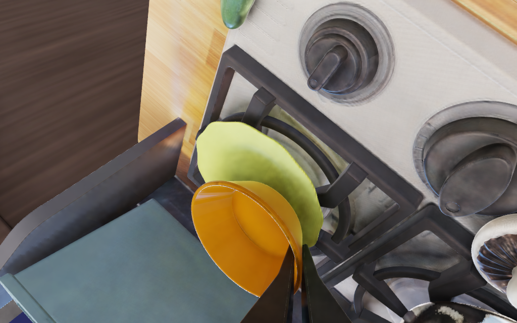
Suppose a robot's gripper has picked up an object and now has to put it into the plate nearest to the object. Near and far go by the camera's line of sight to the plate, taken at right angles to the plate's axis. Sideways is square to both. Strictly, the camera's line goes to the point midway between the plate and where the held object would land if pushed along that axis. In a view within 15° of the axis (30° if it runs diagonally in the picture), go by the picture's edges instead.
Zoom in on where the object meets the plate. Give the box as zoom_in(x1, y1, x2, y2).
zoom_in(150, 73, 400, 323)
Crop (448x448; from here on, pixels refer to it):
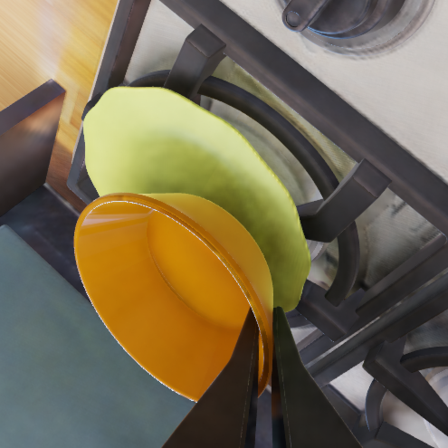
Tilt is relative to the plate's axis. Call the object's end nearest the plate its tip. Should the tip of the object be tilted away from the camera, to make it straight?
No
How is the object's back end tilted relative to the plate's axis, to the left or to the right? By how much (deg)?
Left, 3 degrees
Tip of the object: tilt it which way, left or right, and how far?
3° to the left
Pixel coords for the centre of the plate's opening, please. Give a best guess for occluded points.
(182, 212)
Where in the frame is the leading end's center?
(209, 259)
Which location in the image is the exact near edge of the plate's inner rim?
(231, 157)
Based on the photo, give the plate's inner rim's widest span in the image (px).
223 px
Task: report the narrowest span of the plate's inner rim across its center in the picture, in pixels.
128 px
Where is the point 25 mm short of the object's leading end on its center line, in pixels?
(164, 302)
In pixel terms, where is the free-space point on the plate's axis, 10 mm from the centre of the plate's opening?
(165, 229)
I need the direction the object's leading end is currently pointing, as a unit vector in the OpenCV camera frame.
[0.59, -0.45, 0.67]
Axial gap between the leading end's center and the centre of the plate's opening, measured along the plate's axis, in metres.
0.006 m
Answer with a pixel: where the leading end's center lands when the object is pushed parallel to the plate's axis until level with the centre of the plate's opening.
(219, 248)
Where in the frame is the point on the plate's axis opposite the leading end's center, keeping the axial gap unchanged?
(172, 223)
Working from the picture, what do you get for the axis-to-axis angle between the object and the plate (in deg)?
5 degrees
